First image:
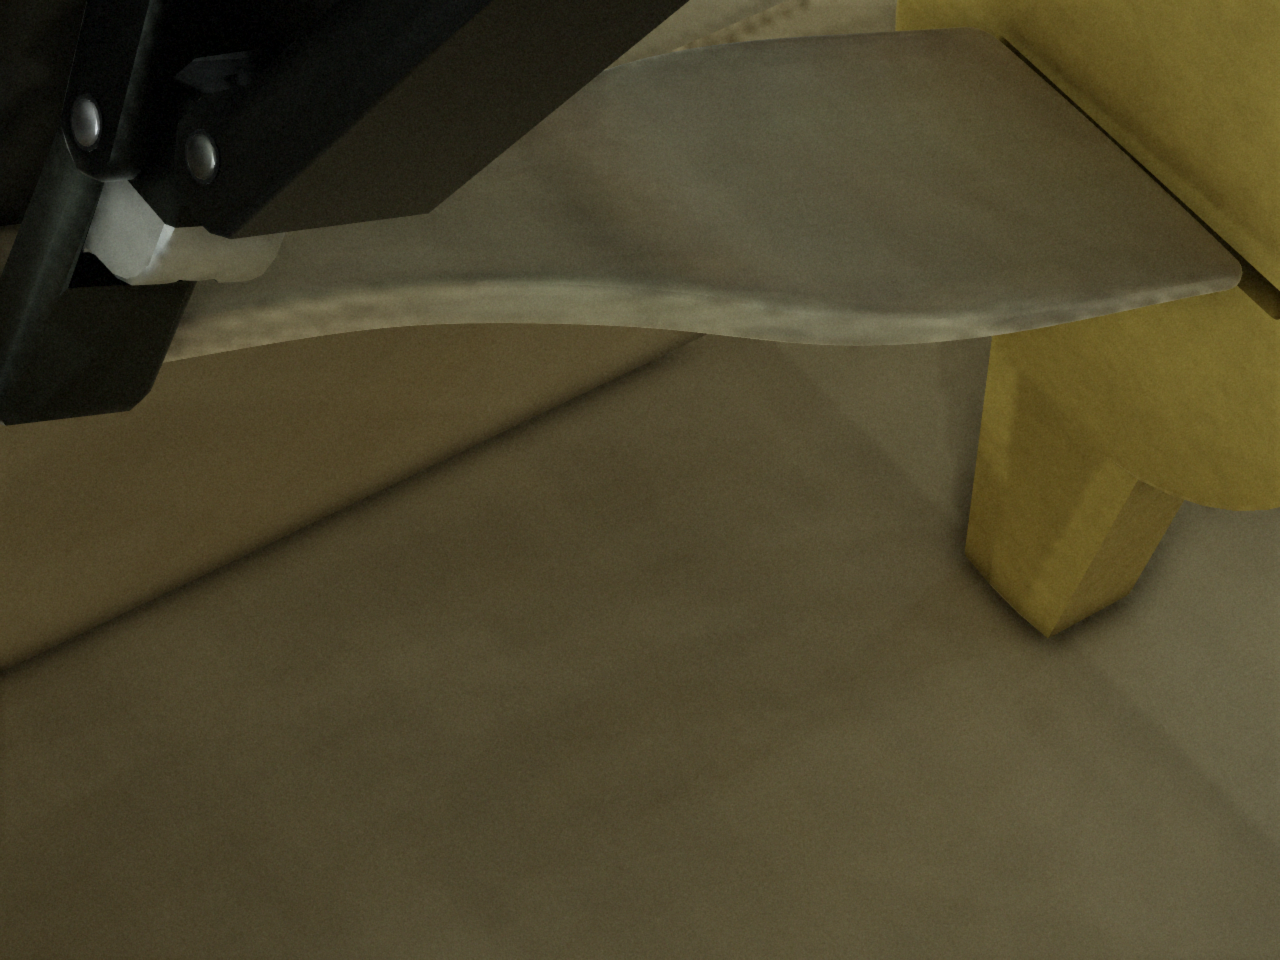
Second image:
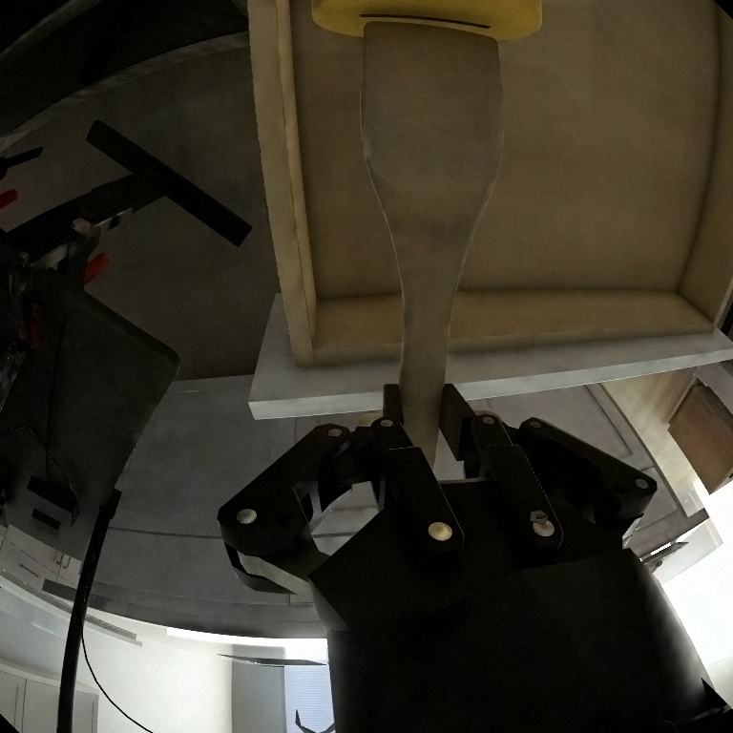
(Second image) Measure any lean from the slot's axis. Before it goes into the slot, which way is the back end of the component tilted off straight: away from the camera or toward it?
The back end is tilted 16.0° toward the camera.

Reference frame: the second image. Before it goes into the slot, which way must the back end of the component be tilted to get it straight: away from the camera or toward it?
The back end must be tilted 16.0° away from the camera.

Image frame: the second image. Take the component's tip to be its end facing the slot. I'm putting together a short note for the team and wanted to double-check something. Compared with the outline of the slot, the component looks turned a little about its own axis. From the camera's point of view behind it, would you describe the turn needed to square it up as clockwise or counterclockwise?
Clockwise

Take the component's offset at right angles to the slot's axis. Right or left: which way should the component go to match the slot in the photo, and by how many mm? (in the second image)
Left, 2 mm

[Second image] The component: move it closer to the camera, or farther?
Farther
